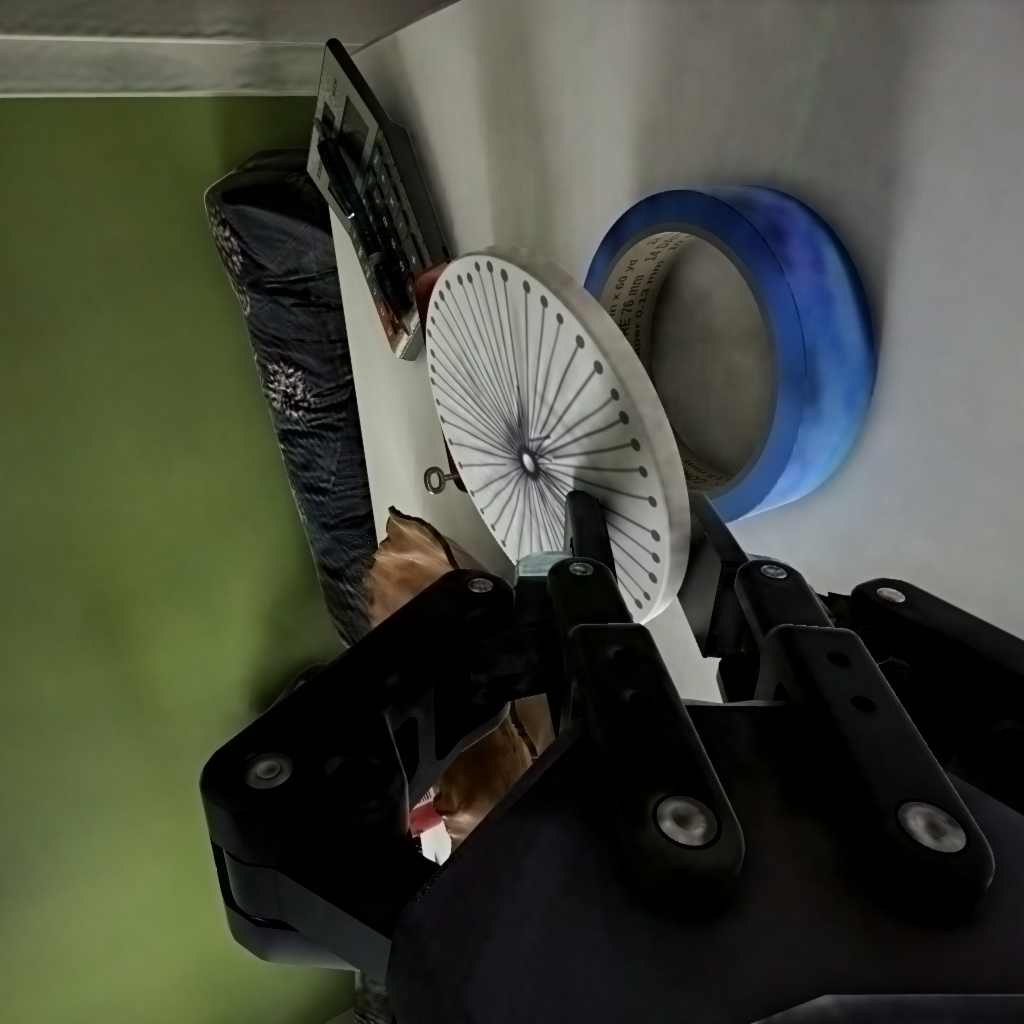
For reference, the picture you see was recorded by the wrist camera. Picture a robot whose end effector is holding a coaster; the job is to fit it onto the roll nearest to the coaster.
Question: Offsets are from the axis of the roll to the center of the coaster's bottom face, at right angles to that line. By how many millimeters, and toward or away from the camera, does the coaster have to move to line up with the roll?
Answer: 2 mm away from the camera.
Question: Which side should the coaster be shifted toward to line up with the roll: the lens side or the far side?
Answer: the far side
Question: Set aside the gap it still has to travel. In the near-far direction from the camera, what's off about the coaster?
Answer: It's too near the camera.
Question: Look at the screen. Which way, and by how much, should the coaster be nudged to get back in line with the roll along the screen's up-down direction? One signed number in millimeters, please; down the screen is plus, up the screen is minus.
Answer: -13 mm
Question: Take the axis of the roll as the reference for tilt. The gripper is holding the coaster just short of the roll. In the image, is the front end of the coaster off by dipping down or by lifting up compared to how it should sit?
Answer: up
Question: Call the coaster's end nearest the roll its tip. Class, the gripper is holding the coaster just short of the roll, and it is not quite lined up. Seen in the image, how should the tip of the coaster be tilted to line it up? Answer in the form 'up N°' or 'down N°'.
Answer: down 10.5°
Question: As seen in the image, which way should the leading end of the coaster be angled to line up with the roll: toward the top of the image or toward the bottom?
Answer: bottom
